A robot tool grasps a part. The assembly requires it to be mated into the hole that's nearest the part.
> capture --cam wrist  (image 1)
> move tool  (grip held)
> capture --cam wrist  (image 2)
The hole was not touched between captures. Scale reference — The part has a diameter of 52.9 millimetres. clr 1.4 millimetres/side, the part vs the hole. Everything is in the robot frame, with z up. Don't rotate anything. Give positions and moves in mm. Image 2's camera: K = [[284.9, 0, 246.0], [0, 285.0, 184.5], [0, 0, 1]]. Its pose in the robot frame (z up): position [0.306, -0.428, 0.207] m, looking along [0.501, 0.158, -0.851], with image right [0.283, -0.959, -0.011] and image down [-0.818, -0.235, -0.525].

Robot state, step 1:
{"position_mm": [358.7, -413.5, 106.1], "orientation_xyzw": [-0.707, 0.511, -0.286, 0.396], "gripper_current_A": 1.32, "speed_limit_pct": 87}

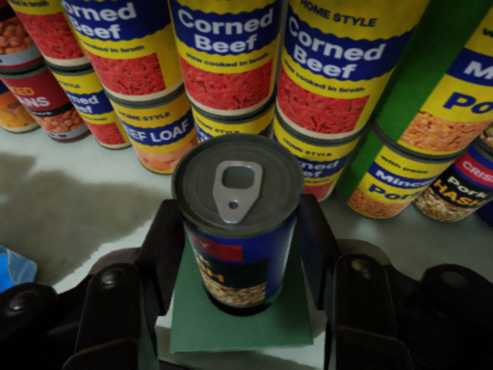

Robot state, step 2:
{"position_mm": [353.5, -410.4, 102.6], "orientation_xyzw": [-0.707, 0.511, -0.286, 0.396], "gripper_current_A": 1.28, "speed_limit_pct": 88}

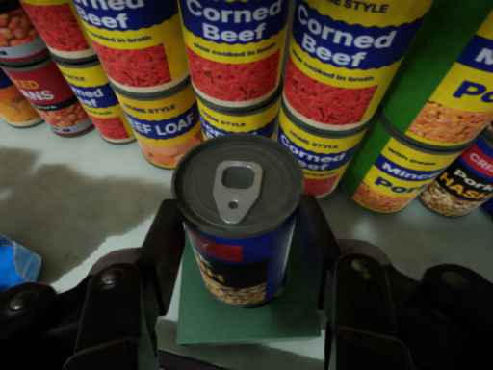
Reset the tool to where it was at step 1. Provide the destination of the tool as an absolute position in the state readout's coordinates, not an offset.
[358.7, -413.5, 106.1]
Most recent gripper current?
1.28 A
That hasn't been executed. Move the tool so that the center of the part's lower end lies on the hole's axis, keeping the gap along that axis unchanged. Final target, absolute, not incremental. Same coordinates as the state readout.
[358.3, -413.1, 102.6]
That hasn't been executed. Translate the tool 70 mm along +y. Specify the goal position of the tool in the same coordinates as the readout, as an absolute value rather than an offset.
[353.5, -340.4, 102.6]
